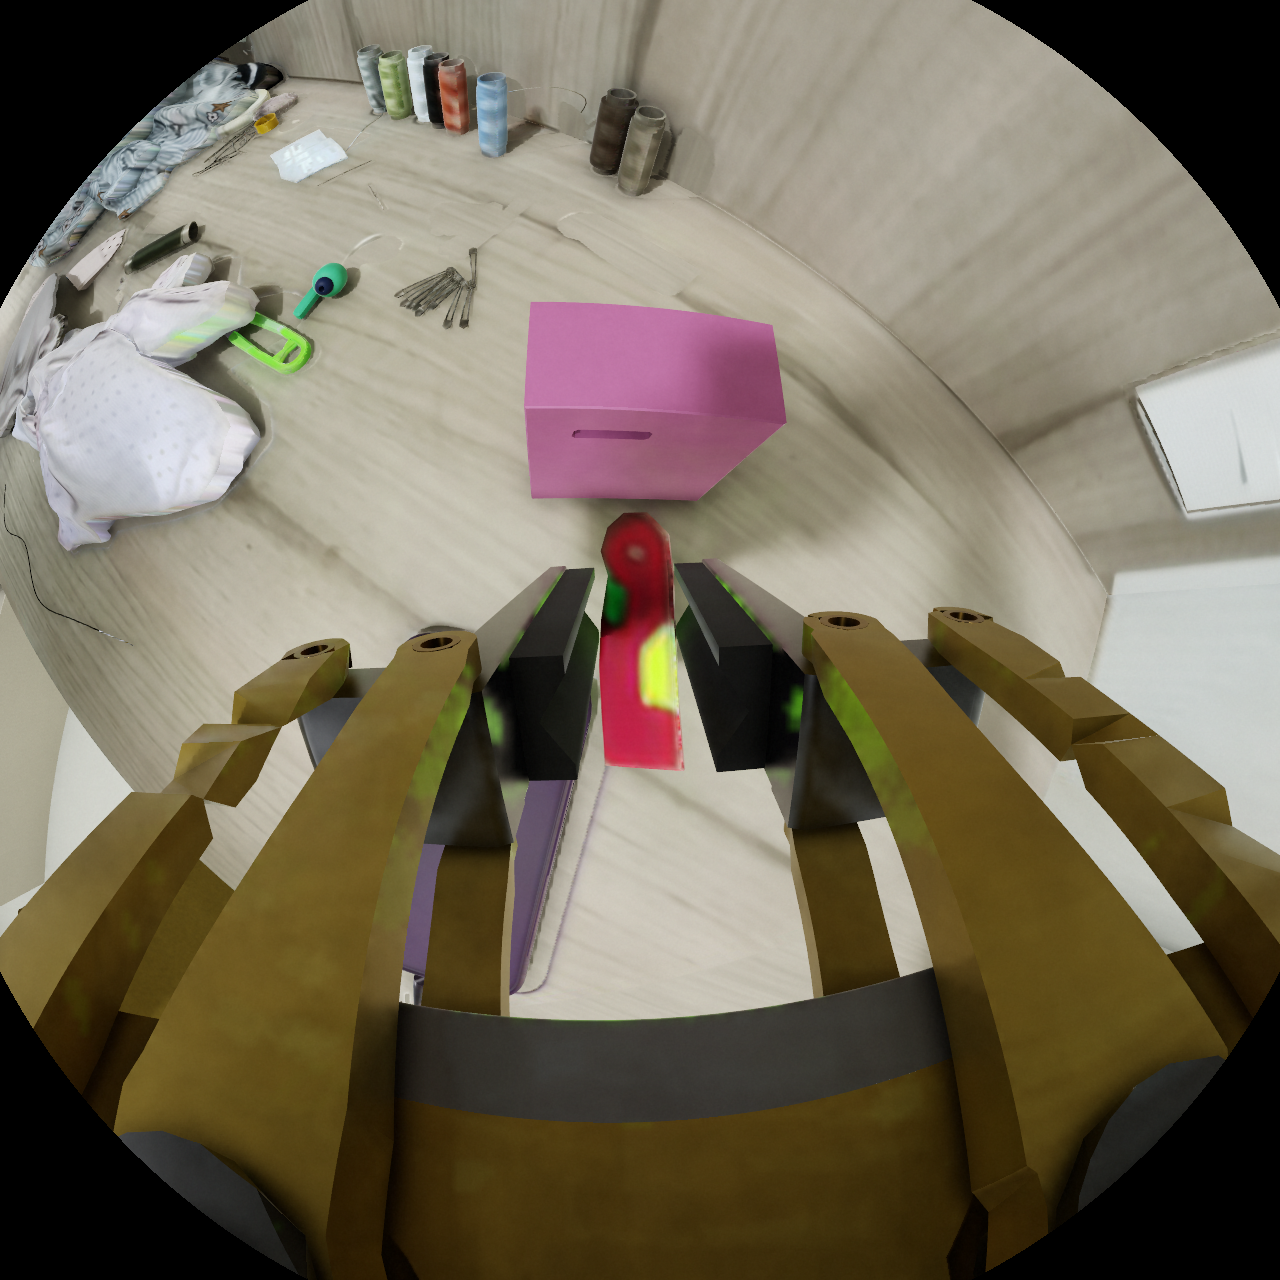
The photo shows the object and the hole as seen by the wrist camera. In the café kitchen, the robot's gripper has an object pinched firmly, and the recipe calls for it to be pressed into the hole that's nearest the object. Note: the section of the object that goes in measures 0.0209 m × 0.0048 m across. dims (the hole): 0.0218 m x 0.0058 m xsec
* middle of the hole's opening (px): [611, 434]
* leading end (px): [634, 512]
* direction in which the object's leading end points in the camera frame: [-0.04, -1.00, -0.02]
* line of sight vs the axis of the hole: 67°
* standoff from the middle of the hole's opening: 20.5 mm
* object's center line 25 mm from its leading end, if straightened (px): [637, 601]
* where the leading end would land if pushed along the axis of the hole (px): [632, 444]
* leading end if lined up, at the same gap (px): [613, 505]

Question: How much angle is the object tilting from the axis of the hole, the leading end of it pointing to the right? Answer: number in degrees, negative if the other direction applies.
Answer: -1

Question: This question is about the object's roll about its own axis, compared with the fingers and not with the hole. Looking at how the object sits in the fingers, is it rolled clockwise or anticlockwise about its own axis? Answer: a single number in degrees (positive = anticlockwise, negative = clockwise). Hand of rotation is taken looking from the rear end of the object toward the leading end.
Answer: 20

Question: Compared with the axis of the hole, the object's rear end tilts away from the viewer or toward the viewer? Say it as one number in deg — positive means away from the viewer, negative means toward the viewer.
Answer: 1

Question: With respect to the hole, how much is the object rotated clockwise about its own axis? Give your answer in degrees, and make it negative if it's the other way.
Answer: -30

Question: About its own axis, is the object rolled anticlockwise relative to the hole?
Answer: yes

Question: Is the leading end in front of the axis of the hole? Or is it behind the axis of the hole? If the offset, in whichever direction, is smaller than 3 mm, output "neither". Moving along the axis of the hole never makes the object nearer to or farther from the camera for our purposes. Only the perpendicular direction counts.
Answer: behind

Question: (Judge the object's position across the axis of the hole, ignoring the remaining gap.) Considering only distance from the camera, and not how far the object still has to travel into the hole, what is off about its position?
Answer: It is too far from the camera
